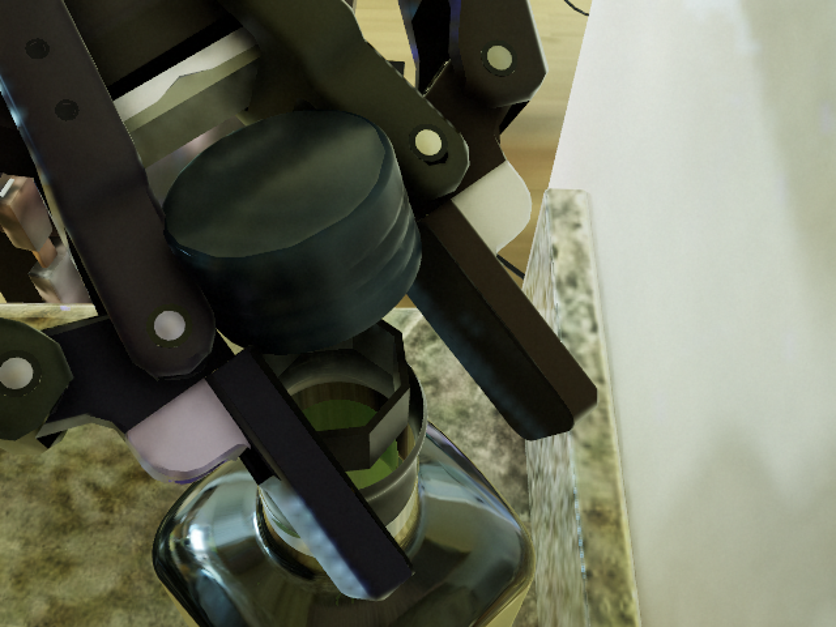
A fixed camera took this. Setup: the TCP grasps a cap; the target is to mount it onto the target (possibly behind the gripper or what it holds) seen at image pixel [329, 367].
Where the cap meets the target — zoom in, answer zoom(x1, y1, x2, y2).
zoom(70, 160, 520, 610)
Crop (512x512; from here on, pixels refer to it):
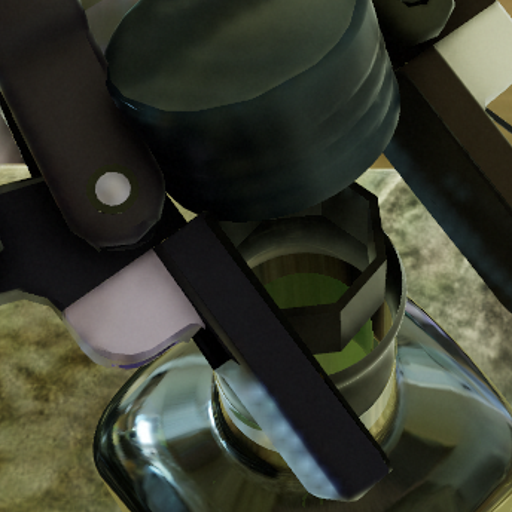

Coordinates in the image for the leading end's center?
[277, 127]

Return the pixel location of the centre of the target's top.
[295, 236]

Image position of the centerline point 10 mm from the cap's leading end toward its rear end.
[251, 68]

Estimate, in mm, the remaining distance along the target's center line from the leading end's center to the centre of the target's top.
22.8 mm

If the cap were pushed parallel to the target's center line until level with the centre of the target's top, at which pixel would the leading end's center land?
[285, 216]

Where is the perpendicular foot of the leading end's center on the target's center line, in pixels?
[287, 149]

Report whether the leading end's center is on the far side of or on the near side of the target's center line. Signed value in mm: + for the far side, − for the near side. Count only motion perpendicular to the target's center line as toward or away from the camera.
3.4

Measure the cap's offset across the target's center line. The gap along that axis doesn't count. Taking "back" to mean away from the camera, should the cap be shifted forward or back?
forward

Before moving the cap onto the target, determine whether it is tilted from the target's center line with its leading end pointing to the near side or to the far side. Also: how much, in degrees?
Near side, 15 deg

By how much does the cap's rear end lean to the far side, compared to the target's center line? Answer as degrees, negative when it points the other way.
15

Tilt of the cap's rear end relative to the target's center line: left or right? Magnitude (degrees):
Left, 14 deg

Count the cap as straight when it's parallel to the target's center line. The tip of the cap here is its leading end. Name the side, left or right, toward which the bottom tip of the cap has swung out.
right

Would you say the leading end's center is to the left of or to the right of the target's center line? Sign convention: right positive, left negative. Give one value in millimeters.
-1.1
